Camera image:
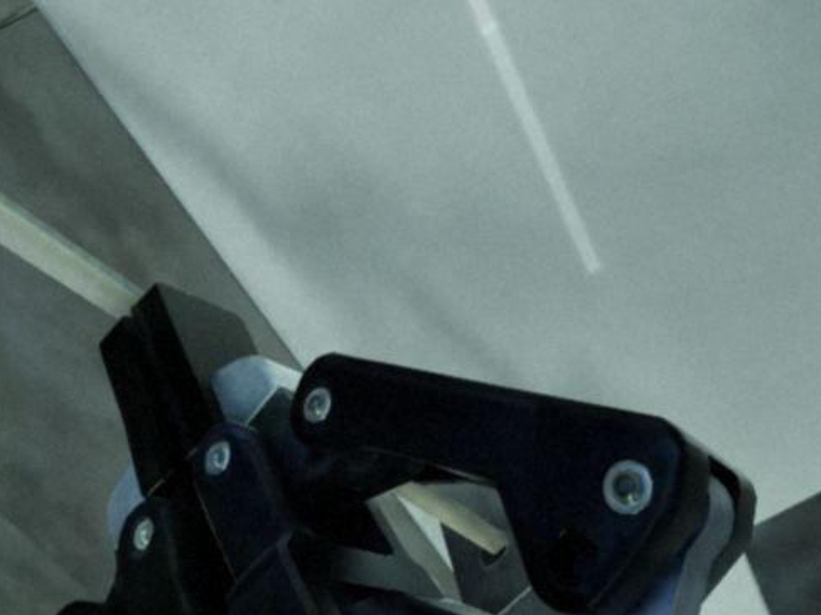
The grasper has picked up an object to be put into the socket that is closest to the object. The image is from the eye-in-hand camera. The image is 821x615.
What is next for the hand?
Tilt the object's tail end 3 deg down in the image, pivoting on its leading end. Shift the object 2.0 mm down in the image and 5.0 mm farther from the camera. Then slide it straight in.

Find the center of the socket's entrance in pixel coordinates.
x=493, y=550

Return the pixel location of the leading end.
x=498, y=543

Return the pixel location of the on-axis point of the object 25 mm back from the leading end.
x=427, y=496

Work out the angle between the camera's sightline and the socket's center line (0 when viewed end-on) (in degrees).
52

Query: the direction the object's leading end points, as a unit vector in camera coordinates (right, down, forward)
[0.66, 0.54, 0.52]

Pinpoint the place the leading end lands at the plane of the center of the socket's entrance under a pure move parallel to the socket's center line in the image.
x=508, y=549
